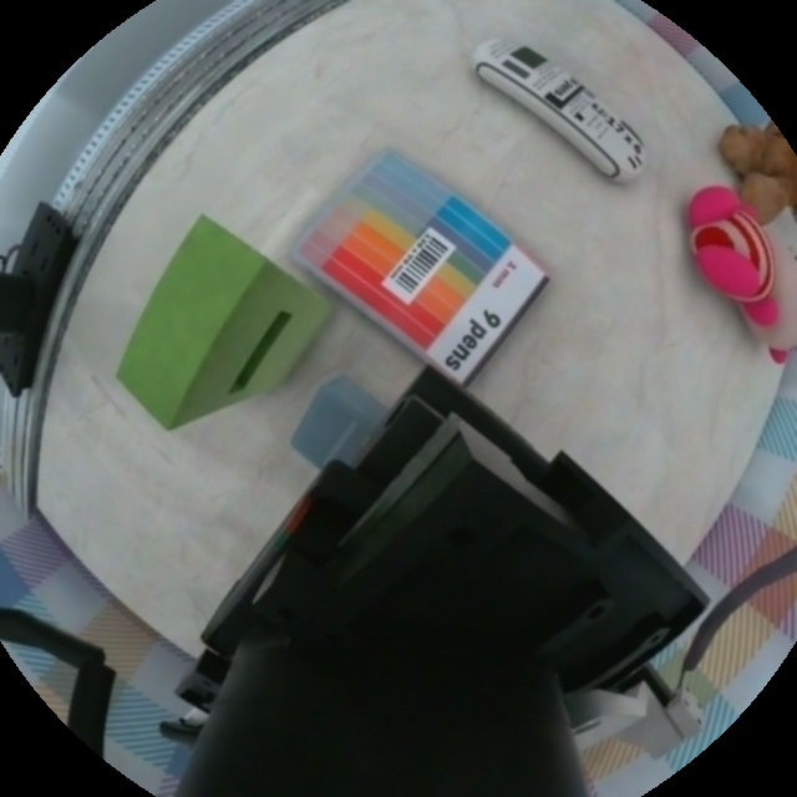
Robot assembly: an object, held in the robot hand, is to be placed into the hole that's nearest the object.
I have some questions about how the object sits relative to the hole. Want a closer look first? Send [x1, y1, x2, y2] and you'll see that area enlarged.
[200, 250, 420, 470]
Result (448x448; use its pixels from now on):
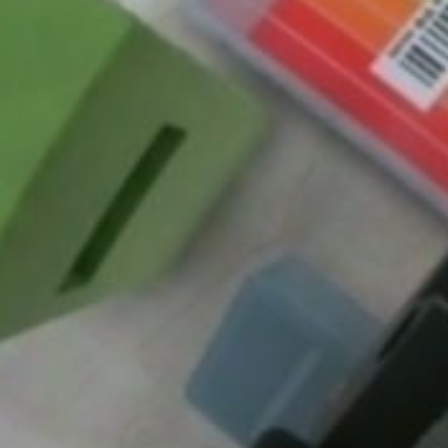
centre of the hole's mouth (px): (121, 210)
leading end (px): (226, 322)
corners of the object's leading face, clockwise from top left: (246, 270), (283, 244), (212, 363), (177, 395)
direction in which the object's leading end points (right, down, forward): [-0.79, -0.62, -0.01]
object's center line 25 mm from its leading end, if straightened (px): (328, 398)
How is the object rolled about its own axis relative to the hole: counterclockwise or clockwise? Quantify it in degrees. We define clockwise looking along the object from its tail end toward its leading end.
counterclockwise, 23°
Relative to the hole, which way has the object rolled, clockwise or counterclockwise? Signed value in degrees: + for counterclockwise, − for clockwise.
23
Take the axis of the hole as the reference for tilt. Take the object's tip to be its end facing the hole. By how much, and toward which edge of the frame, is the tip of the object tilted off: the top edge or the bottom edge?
2° toward the top edge
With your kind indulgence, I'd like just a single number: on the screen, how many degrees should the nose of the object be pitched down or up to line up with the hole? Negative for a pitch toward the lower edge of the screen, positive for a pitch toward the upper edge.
-2°
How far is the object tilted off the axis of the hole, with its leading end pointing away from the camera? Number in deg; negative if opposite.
6
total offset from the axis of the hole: 4.7 mm
